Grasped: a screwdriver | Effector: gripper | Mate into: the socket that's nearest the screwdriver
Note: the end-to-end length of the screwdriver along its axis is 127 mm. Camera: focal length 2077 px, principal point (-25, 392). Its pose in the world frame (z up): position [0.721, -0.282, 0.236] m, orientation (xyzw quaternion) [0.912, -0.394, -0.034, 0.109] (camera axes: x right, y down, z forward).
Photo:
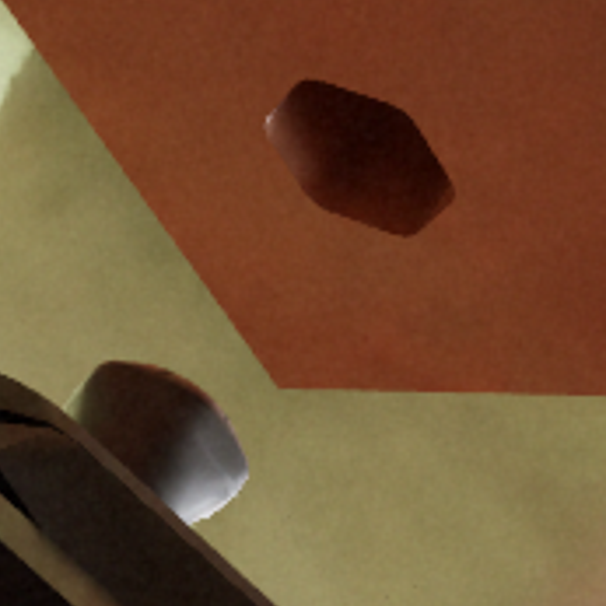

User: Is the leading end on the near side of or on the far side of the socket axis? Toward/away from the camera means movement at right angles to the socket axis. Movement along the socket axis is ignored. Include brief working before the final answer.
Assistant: Leading end at (177, 408), socket at (357, 159)
Gap along the axis ≈ 28.1 mm
Pushed straight in, it lands at (336, 188)
Its miss has a component of 35.6 px to the far side
Scale that way ≈ 6.47 px/mm
Offset = 35.6 / 6.47 = 5.5 mm
=> Far side
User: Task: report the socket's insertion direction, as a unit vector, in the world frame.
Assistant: [0.83, 0.00, -0.55]
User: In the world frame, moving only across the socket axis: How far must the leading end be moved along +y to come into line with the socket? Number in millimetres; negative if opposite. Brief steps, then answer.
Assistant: Move right ≈ 0.1 mm, along [0.15, -0.96, 0.23]
Move to the far side ≈ -5.5 mm, along [-0.53, -0.28, -0.80]
y: 0.1 × -0.96 + -5.5 × -0.28 = 1.4 mm
=> 1.4
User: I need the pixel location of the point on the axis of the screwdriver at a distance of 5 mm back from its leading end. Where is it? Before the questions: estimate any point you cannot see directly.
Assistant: (147, 451)
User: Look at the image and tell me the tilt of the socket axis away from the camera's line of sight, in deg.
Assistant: 54
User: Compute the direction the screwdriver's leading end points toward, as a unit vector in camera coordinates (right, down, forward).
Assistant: [0.55, -0.72, 0.42]
